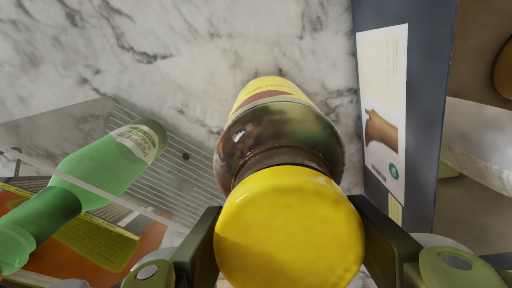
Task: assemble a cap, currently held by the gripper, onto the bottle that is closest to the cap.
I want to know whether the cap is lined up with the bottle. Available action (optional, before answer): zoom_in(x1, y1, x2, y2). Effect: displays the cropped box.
zoom_in(160, 58, 390, 288)
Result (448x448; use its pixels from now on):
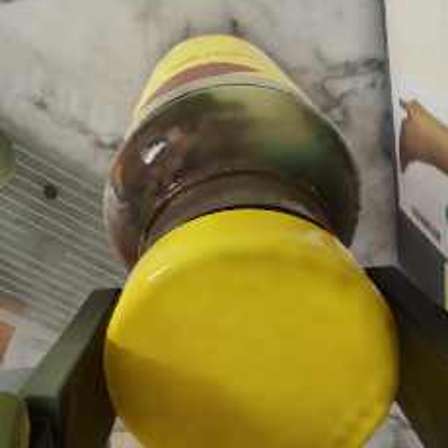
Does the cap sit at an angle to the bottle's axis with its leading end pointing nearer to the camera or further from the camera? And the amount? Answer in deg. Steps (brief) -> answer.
Leading end at (243, 327)
10 mm back along its center line: (248, 360)
If it were straight, that would be at (249, 367)
The difference has a component of 6.2 px nearer to the camera
At about 3.45 px/mm, that's 6.2 / 3.45 = 1.8 mm
Its rear end leans asin(1.8 / 10) = 10° that way, so its leading end points further from the camera
Answer: 10° further
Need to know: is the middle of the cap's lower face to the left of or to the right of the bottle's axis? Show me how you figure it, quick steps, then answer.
Leading end at (243, 327), bottle at (242, 294)
Gap along the axis ≈ 6.5 mm
Pushed straight on, it lands at (240, 305)
Its miss has a component of 3.8 px to the left
Scale that way ≈ 4.25 px/mm
Offset = 3.8 / 4.25 = 0.9 mm
Answer: left
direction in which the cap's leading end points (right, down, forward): [0.05, -0.26, 0.96]
